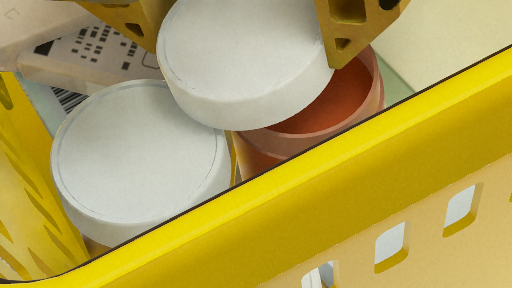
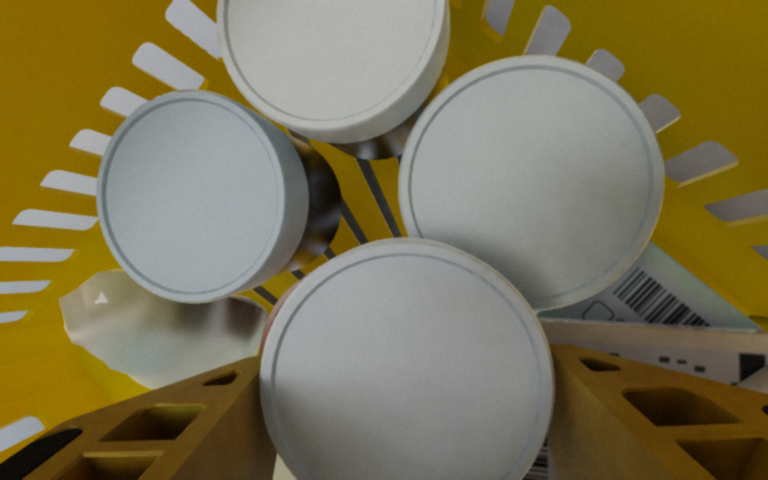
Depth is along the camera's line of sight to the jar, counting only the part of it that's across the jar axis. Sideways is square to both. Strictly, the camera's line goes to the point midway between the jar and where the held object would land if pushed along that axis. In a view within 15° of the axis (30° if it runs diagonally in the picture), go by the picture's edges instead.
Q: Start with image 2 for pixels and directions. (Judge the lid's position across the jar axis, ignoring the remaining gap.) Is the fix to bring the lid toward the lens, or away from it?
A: Away from the lens, 10.2 mm.
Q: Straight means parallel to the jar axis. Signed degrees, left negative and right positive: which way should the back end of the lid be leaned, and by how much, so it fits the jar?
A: -6°
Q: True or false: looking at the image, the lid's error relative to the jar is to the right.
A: True
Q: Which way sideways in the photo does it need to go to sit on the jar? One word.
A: left
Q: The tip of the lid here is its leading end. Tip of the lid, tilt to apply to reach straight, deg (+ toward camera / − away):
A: 4°
